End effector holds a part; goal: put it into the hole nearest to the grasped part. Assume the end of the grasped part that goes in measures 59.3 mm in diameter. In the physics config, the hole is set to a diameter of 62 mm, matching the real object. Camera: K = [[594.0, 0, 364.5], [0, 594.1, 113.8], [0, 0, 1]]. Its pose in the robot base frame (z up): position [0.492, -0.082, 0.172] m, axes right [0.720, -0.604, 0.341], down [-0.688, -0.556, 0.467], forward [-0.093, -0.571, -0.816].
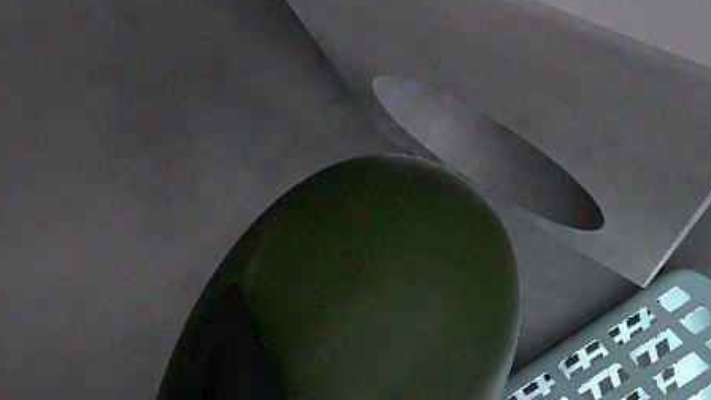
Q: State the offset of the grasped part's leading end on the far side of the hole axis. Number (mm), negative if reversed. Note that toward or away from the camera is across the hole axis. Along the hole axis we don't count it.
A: -7.5
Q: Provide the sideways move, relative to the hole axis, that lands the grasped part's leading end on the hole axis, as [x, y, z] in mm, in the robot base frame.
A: [-1.3, -6.6, -3.7]
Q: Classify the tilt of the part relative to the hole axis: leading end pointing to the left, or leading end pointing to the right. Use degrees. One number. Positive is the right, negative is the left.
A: 0
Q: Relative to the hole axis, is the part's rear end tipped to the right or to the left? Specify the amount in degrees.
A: 0°
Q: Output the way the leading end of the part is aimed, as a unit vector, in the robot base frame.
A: [0.96, 0.06, -0.27]
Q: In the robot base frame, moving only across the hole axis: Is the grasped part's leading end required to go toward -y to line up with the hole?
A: yes
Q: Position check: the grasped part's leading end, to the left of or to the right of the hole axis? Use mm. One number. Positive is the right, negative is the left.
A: -1.7
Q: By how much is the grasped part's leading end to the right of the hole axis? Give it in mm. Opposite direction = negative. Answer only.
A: -1.7
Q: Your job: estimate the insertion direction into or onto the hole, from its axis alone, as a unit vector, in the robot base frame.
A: [0.94, 0.00, -0.33]
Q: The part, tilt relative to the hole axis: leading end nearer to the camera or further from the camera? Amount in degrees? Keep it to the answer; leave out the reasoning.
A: nearer, 5°
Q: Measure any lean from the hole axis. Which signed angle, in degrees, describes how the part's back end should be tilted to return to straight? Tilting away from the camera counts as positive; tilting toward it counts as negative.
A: -5°
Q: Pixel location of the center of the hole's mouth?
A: (479, 155)
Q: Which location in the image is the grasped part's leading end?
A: (457, 175)
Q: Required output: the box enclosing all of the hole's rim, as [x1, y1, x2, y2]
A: [373, 75, 604, 230]
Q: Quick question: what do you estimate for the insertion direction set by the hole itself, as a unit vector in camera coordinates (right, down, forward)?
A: [0.57, -0.80, 0.18]
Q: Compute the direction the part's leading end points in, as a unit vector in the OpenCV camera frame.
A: [0.56, -0.82, 0.09]
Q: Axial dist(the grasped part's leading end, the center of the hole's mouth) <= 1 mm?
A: no
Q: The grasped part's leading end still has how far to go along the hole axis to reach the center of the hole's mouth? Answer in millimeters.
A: 8.4 mm
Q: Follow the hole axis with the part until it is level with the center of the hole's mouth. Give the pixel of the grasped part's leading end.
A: (477, 145)
